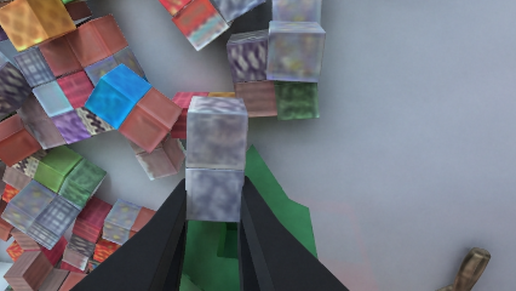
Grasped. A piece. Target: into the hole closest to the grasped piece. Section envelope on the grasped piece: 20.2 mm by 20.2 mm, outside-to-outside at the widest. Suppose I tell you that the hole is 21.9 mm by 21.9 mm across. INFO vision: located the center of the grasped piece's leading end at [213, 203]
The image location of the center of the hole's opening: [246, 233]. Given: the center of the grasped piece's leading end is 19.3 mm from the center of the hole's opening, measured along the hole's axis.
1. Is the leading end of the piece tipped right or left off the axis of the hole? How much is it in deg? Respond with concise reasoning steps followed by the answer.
Leading end at [213, 203]
30 mm back along its center line: [216, 130]
If it were straight, that would be at [203, 138]
The difference has a component of 12.9 px right
At about 2.79 px/mm, that's 12.9 / 2.79 = 4.6 mm
Its rear end leans asin(4.6 / 30) = 9° that way, so its leading end points left
Final answer: left, 9°
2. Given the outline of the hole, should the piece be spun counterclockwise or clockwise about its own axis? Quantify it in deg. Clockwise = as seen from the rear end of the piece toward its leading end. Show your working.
Across its leading end, its midline runs from [187, 202] to [239, 204]
Matched to the hole, that would run from [188, 199] to [239, 207]
So it's rolled about 10° counterclockwise
Final answer: clockwise, 10°
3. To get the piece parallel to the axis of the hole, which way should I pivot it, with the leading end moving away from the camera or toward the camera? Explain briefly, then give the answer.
If it were straight, the piece would be seen about 44° from end-on
It's seen about 54° from end-on
Its rear end leans 54 - 44 = 10° away from the camera, so its leading end points toward the camera
Final answer: away
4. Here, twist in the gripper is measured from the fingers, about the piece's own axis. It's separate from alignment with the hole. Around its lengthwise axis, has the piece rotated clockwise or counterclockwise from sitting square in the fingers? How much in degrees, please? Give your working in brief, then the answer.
Across its leading end, its midline runs from [187, 202] to [239, 204]
Square in the fingers, that would run from [187, 202] to [239, 205]
So it's rolled about 1° counterclockwise
Final answer: counterclockwise, 1°
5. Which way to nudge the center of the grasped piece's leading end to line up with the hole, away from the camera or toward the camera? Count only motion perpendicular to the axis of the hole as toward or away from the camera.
away
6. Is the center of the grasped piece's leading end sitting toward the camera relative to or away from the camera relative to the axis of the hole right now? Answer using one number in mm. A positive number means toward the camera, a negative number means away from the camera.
+1.0
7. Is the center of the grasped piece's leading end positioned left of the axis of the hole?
yes
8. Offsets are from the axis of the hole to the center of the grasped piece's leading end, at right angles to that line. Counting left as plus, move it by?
-11.8 mm
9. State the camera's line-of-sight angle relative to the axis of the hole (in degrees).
38°
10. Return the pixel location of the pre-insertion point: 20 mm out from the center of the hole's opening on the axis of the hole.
[242, 196]
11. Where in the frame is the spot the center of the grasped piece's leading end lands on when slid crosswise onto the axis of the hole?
[243, 198]
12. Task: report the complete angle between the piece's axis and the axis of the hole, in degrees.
14°
